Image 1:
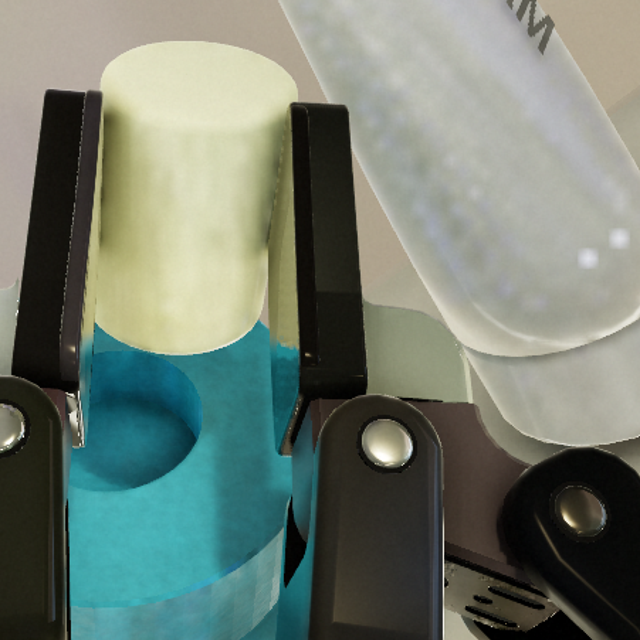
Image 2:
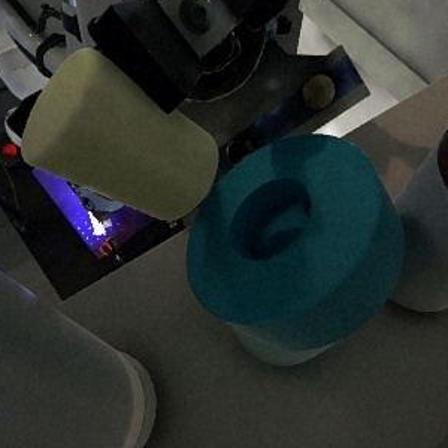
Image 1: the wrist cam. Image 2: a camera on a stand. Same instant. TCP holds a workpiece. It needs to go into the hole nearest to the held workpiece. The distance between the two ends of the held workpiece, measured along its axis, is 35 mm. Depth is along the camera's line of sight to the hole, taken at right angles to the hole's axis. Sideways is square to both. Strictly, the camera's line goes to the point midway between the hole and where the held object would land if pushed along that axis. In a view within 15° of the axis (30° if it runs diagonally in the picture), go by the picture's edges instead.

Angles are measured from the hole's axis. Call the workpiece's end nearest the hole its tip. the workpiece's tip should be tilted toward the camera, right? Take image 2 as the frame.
yes

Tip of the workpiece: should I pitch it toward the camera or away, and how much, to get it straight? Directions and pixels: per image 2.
Toward, 8°

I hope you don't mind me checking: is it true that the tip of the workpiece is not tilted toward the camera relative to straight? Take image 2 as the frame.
Yes

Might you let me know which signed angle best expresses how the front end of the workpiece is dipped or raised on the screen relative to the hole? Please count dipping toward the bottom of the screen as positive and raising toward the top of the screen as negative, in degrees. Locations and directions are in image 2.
-8°

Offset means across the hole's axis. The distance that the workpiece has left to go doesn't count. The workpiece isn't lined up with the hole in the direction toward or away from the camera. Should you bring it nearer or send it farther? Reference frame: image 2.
Nearer

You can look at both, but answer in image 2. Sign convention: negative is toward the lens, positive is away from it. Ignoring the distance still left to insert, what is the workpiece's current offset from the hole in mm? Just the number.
5

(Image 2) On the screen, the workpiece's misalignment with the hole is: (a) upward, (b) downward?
(b) downward

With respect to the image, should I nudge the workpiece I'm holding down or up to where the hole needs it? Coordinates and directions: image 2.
up
